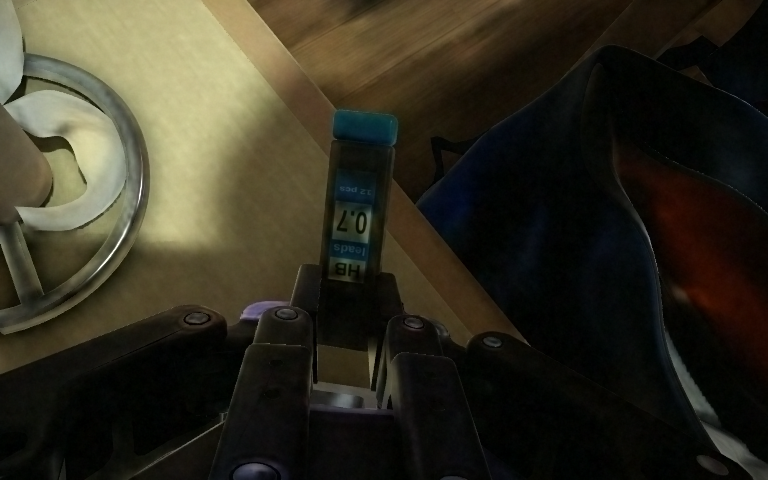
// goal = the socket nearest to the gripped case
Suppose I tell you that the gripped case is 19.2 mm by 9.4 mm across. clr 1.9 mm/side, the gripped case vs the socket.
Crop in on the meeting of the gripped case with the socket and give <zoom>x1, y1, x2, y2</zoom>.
<zoom>140, 90, 530, 480</zoom>
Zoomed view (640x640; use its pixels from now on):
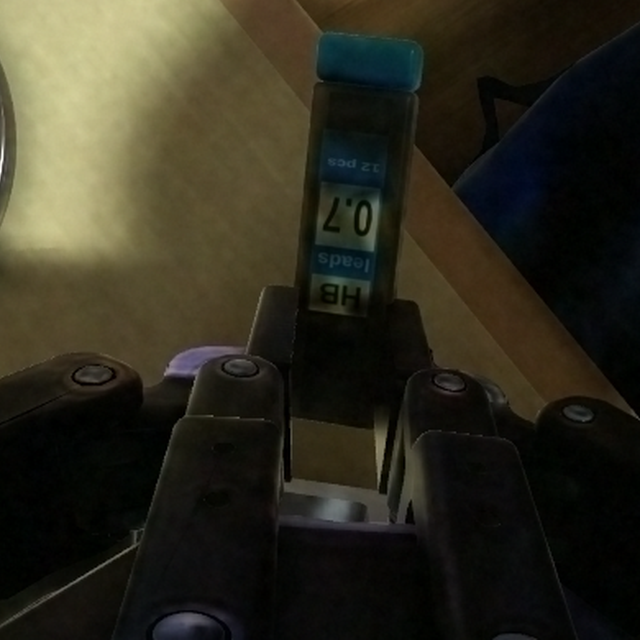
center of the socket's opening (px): [312, 509]
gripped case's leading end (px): [332, 417]
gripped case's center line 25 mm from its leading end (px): [345, 295]
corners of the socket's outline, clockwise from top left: [258, 487], [366, 503], [370, 533], [253, 516]
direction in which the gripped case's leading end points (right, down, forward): [-0.11, 0.98, 0.15]
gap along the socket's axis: 19.6 mm
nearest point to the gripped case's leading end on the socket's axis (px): [330, 417]
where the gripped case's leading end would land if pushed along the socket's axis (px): [314, 510]

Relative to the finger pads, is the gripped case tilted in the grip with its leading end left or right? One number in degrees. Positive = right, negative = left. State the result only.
0

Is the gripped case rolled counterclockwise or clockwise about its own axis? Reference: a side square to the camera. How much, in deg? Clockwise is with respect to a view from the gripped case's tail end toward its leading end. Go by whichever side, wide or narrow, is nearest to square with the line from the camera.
10 deg clockwise

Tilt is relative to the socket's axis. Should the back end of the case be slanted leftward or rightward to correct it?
It should be slanted rightward.

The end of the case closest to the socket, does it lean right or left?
It leans right.

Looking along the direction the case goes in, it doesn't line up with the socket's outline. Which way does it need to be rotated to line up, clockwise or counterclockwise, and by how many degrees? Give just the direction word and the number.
counterclockwise 13

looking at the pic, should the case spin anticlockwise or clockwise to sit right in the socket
anticlockwise

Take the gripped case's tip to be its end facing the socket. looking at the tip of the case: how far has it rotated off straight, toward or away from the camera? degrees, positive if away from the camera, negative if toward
+2°

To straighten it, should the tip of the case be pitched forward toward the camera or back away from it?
The tip should be pitched forward toward the camera.

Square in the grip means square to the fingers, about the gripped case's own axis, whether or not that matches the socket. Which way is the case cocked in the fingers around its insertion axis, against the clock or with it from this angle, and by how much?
With the clock, 12°
